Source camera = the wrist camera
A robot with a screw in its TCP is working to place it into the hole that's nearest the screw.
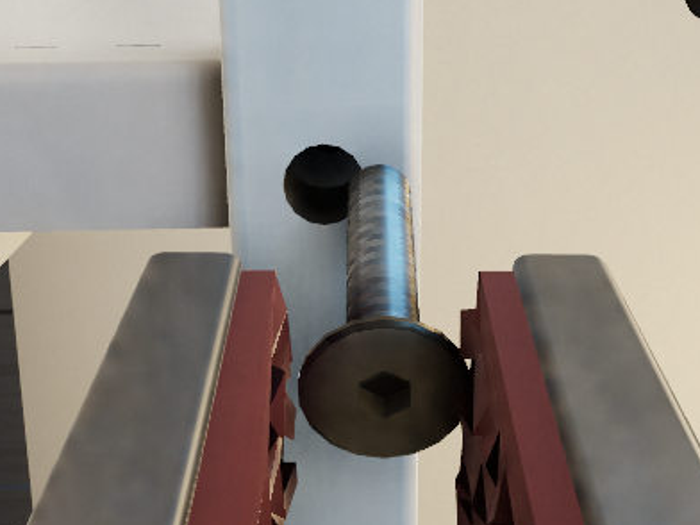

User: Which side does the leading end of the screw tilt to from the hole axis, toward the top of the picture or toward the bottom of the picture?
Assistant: Up
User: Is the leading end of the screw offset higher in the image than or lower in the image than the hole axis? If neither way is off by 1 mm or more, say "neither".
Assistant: neither
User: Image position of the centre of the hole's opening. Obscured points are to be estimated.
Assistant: [324, 185]
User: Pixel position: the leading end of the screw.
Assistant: [379, 189]
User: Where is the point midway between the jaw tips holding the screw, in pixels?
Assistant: [375, 389]
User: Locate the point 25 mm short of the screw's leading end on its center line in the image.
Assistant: [384, 386]
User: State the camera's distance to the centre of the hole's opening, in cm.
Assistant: 9.6 cm
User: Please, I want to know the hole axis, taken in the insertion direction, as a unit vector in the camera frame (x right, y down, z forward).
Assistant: [-0.02, -0.39, 0.92]
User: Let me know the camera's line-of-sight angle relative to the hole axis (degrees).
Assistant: 14 degrees
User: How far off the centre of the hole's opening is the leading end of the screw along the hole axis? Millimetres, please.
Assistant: Hard to tell from nearly end-on: roughly 0 to 9 mm. A side view would settle it.
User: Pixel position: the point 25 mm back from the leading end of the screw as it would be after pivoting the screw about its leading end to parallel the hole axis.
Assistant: [393, 296]
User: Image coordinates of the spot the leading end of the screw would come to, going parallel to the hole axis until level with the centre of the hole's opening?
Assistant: [378, 180]
